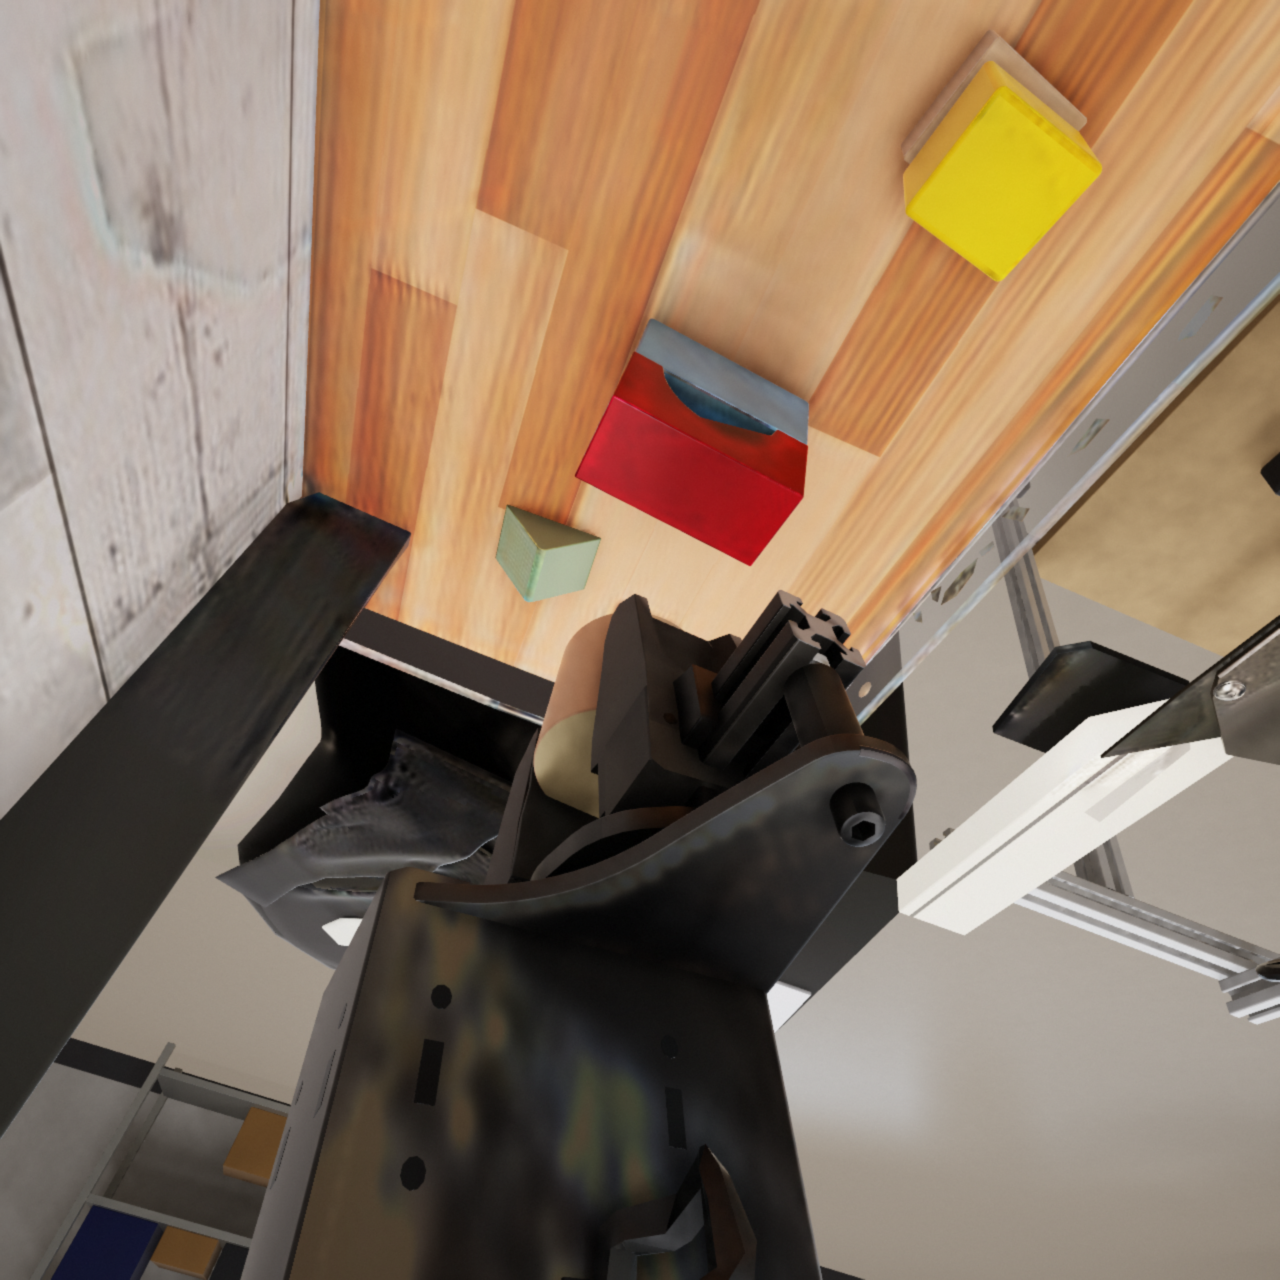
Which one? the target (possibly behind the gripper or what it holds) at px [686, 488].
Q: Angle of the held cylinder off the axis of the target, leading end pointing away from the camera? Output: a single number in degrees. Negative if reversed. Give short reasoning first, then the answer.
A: If it were straight, the held cylinder would be seen about 47° from end-on
It's seen about 38° from end-on
Its tail end leans 47 - 38 = 9° towards the camera, so its leading end points away from the camera
=> 9
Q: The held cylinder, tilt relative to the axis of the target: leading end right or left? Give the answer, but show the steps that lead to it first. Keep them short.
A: Leading end at (634, 671)
10 mm back along its center line: (628, 703)
If it were straight, that would be at (624, 708)
The difference has a component of 2.8 px right
At about 5.22 px/mm, that's 2.8 / 5.22 = 0.5 mm
Its tail end leans asin(0.5 / 10) = 3° that way, so its leading end points left
=> Left
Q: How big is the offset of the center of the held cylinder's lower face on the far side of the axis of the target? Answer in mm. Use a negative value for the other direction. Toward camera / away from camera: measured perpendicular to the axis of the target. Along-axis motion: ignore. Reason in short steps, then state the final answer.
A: Leading end at (634, 671), target at (686, 488)
Gap along the axis ≈ 83.0 mm
Pushed straight on, it lands at (690, 459)
Its miss has a component of 29.1 px towards the camera
Scale that way ≈ 3.08 px/mm
Offset = 29.1 / 3.08 = 9.4 mm
=> -9.4
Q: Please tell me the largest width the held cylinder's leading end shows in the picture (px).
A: 145
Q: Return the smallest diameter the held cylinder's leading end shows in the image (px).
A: 114
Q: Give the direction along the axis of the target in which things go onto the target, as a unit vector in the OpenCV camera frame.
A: [0.18, -0.68, 0.71]
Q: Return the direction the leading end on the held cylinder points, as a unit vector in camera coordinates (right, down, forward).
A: [0.10, -0.58, 0.81]
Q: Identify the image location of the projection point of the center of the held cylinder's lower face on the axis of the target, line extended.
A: (631, 702)
